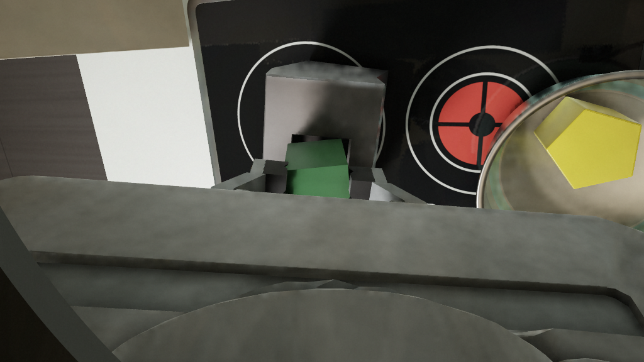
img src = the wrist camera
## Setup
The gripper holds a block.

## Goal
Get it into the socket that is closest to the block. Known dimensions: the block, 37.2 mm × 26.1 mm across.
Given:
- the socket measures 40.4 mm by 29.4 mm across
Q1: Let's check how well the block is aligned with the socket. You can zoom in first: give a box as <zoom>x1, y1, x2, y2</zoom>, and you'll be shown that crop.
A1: <zoom>250, 100, 380, 230</zoom>
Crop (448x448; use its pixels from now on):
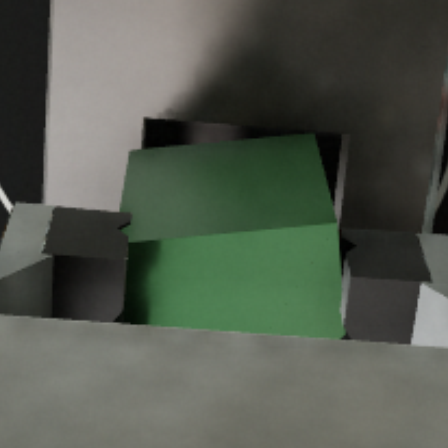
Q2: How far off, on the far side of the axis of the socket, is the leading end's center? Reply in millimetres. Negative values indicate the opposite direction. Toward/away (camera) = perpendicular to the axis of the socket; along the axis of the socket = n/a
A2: 0
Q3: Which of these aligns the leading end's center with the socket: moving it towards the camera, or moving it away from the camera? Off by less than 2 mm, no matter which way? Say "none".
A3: none
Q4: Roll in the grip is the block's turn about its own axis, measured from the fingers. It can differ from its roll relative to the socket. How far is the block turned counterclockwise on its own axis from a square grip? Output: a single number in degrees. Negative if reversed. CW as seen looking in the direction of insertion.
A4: 10
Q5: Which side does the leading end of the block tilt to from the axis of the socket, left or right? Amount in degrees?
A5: 1 deg left
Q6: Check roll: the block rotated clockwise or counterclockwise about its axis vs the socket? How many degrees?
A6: 10 deg counterclockwise
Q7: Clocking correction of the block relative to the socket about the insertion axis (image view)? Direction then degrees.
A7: CW 10 deg
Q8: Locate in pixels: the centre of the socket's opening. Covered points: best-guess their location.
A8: (234, 259)
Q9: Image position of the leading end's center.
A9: (233, 263)
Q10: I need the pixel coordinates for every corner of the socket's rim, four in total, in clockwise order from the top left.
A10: (143, 117), (350, 134), (319, 390), (126, 376)
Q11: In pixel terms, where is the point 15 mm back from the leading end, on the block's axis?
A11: (236, 303)
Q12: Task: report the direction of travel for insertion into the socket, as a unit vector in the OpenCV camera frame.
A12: [-0.01, -0.35, 0.94]
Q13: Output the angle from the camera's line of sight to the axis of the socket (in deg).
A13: 20
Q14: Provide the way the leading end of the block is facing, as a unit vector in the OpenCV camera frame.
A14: [-0.03, -0.38, 0.93]
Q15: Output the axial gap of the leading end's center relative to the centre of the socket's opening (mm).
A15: 1
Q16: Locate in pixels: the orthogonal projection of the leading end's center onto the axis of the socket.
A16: (234, 261)
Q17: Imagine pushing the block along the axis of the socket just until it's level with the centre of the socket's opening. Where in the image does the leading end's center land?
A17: (233, 260)
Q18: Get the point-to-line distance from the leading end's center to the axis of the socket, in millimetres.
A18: 0
